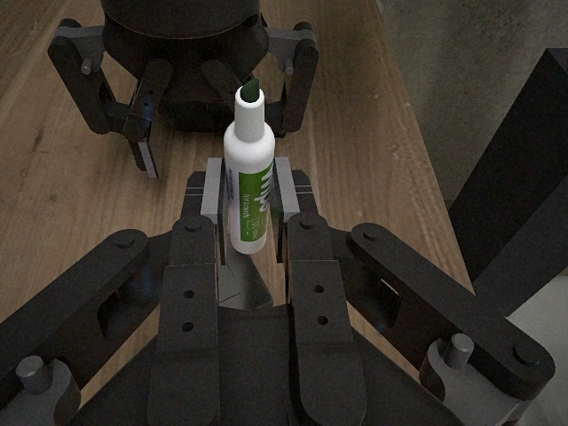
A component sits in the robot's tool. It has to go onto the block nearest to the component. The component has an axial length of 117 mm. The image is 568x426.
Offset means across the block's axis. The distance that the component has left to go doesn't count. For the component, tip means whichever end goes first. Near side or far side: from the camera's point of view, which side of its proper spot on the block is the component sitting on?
Far side
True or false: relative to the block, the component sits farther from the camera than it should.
True
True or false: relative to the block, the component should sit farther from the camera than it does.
False
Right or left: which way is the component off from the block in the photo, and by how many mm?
Right, 22.6 mm
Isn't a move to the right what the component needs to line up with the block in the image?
No
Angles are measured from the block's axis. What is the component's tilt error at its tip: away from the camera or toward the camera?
The tip is off by 13.3° away from the camera.
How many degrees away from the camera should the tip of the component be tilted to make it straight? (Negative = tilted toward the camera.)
-13.3°
